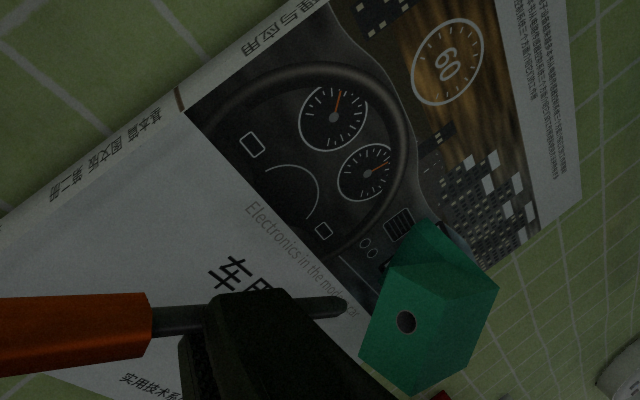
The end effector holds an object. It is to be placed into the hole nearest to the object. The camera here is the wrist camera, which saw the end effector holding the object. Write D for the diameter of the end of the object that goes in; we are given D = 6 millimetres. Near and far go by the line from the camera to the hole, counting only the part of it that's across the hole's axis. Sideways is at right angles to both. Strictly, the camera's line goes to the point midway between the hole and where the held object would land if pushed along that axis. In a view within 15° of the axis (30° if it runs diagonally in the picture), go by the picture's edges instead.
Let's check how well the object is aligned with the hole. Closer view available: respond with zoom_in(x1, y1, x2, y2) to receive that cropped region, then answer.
zoom_in(250, 190, 430, 370)
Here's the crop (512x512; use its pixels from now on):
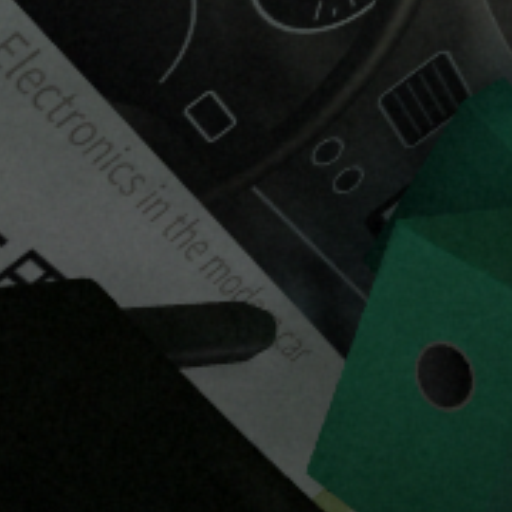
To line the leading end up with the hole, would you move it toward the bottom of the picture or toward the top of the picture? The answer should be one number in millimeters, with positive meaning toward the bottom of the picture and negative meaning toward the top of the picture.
9.3
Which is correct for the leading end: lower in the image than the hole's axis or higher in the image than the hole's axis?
Higher
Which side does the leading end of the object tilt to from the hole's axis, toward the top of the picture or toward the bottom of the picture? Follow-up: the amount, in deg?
Down, 4 degrees
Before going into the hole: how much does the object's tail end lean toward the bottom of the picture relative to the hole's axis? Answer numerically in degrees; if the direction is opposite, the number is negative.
-4
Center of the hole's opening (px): [444, 375]
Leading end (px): [262, 329]
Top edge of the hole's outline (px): [436, 345]
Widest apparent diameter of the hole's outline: 65 px
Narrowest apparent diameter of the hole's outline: 52 px
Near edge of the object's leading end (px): [279, 324]
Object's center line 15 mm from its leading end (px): [156, 338]
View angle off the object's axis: 42 degrees
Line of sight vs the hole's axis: 33 degrees
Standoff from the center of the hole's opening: 29.0 mm
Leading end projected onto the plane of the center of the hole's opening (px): [414, 299]
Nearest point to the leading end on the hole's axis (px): [293, 419]
